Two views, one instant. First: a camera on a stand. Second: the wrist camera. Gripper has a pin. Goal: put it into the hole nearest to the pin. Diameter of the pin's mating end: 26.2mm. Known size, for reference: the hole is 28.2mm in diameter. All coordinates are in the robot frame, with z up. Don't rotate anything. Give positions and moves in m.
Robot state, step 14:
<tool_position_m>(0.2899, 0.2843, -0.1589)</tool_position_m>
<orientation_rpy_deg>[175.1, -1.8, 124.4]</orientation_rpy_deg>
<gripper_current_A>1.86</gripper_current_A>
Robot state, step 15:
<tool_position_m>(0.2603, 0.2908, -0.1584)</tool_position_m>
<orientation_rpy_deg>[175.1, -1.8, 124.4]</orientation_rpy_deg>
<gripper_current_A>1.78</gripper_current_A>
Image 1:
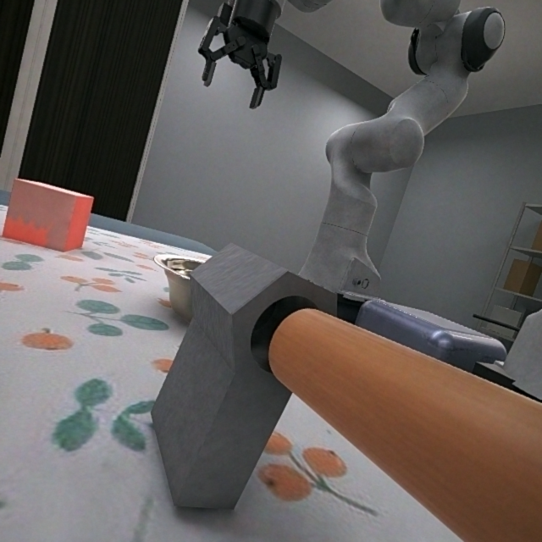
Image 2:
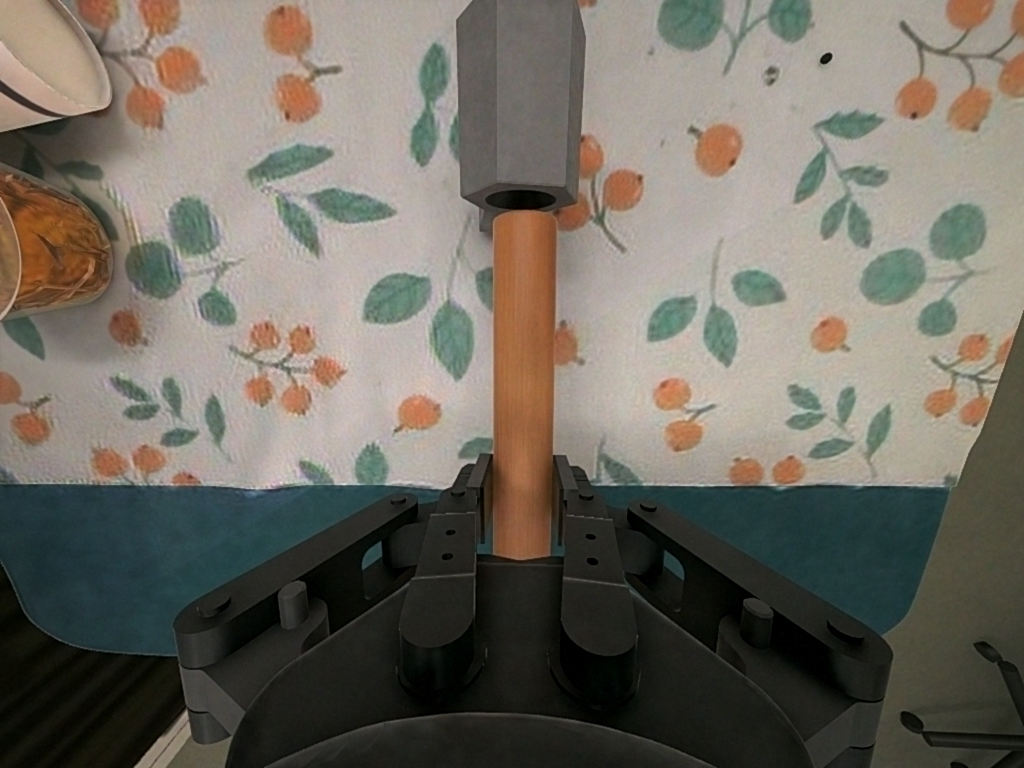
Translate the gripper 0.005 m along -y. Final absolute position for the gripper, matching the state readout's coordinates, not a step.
(0.2603, 0.2858, -0.1584)

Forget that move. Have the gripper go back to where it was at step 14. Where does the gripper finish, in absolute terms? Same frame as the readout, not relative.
(0.2899, 0.2843, -0.1589)
